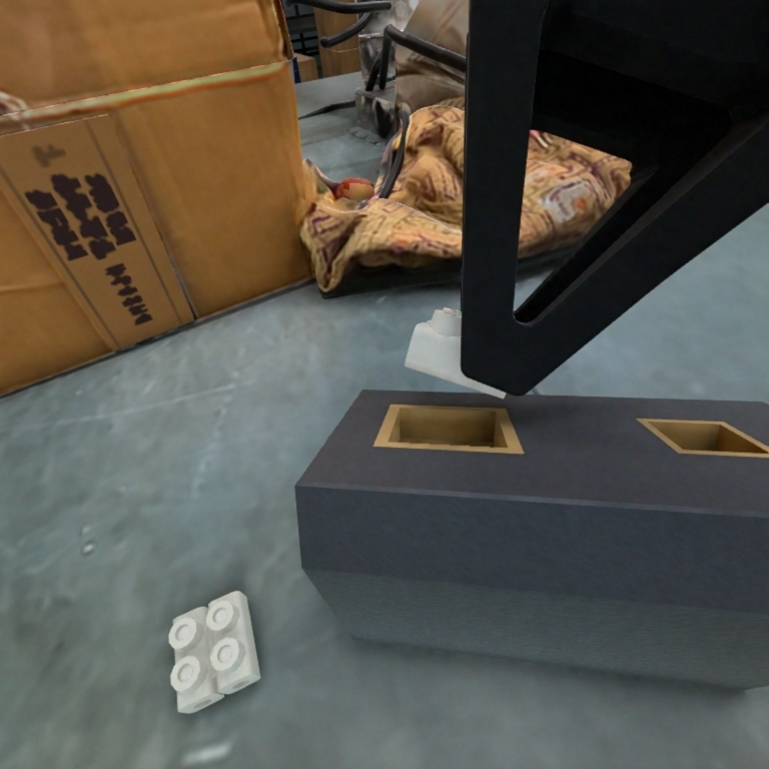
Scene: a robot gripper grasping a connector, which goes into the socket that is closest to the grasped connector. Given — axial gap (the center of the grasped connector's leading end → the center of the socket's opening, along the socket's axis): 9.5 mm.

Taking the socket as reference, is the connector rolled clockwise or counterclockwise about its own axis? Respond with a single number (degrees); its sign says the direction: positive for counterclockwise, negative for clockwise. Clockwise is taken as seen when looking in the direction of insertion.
-10
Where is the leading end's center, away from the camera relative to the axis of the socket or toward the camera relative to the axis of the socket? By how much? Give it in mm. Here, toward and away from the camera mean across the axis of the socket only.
away, 10 mm
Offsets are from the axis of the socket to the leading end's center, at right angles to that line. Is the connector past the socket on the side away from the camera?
Yes
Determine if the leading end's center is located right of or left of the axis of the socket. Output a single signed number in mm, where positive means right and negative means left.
2
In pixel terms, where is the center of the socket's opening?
(446, 425)
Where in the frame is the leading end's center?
(458, 375)
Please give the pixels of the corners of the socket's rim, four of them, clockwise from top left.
(399, 407), (495, 411), (508, 447), (387, 442)
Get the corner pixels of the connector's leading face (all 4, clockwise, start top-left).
(403, 368), (423, 355), (506, 381), (503, 401)
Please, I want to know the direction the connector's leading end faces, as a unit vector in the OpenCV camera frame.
[-0.24, 0.92, 0.30]
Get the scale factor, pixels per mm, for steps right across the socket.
4.3
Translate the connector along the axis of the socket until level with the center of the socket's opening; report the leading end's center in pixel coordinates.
(456, 411)
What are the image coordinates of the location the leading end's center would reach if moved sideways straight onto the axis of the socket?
(448, 386)
